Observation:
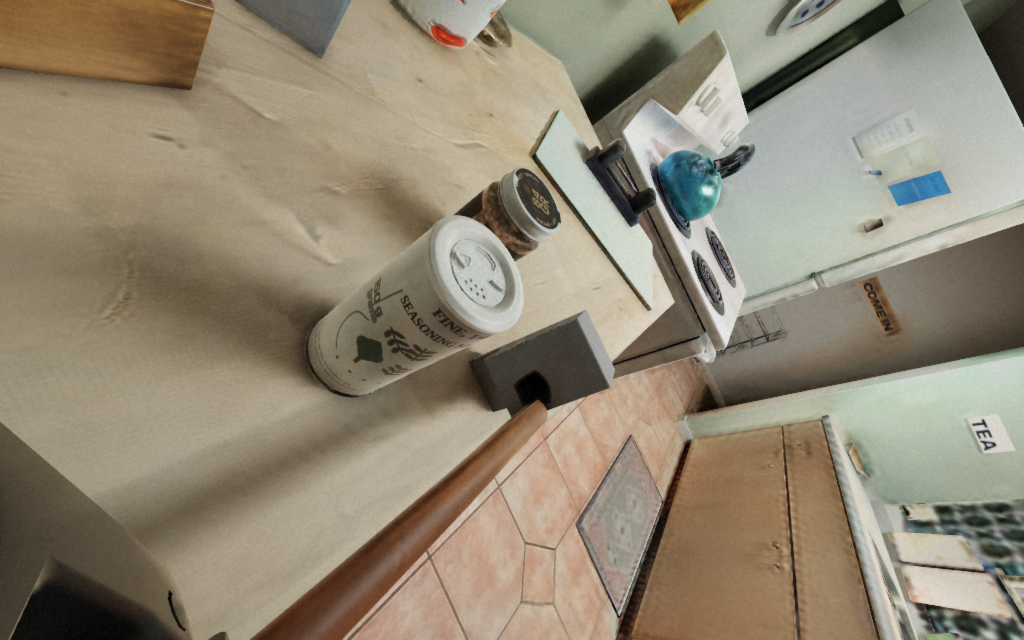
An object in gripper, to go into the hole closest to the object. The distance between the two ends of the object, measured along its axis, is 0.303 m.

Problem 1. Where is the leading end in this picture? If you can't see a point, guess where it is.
(536, 410)
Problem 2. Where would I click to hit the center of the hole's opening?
(533, 390)
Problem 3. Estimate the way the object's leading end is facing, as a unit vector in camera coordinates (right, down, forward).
[0.49, -0.21, 0.84]
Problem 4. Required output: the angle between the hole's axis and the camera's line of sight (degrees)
25°
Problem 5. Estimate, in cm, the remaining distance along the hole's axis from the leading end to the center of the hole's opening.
0.29 cm
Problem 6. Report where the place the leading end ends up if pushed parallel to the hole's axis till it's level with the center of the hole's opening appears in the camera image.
(538, 409)
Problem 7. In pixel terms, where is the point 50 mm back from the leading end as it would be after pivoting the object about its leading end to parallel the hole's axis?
(507, 453)
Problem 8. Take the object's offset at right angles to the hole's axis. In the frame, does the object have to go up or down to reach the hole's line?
It has to go up in the frame.
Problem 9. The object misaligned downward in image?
Yes
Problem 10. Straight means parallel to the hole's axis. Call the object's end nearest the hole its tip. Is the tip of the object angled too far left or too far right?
Too far right
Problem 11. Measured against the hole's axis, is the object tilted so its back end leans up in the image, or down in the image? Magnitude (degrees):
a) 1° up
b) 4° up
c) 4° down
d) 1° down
c
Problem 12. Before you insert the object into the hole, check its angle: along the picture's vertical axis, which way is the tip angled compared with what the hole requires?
Up
